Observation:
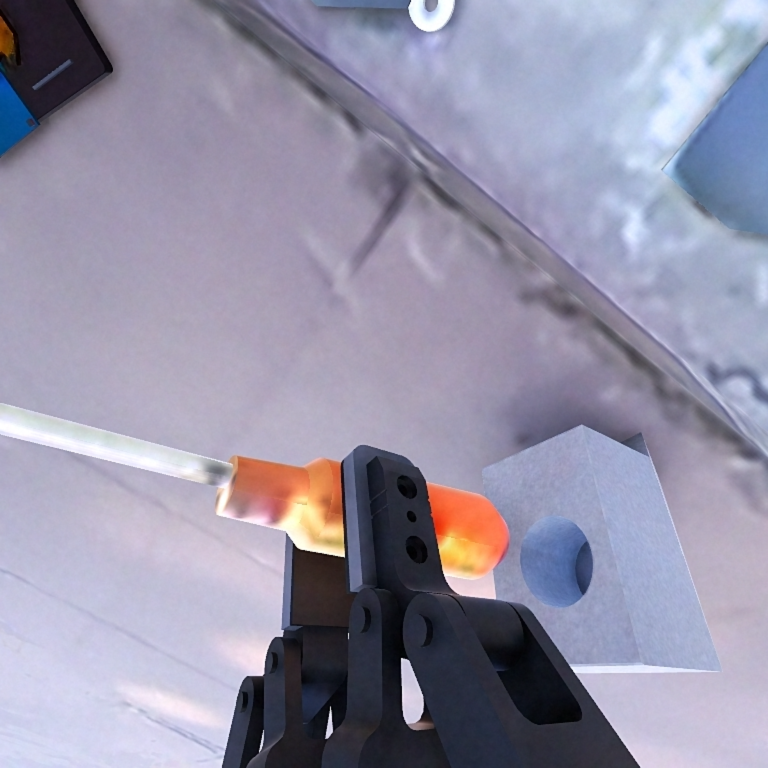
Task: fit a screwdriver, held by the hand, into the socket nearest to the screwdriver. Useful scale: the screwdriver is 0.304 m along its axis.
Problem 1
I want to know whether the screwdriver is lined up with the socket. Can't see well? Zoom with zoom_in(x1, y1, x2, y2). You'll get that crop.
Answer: zoom_in(280, 310, 730, 760)
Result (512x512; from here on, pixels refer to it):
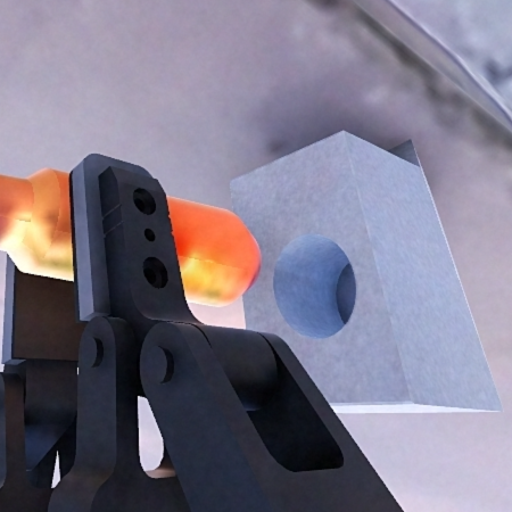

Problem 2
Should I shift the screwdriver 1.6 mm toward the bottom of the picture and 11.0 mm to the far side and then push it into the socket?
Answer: No. That move goes the wrong way. Move the screwdriver 1.6 mm toward the bottom of the picture and 11.0 mm to the near side. Then guide it straight in.
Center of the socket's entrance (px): (311, 284)
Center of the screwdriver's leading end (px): (239, 261)
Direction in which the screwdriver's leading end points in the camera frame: [0.82, 0.32, 0.47]
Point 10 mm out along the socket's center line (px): (290, 279)
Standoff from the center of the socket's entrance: 21.3 mm
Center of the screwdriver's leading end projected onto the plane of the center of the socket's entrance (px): (284, 272)
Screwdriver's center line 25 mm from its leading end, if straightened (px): (179, 245)
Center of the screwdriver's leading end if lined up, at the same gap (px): (265, 272)
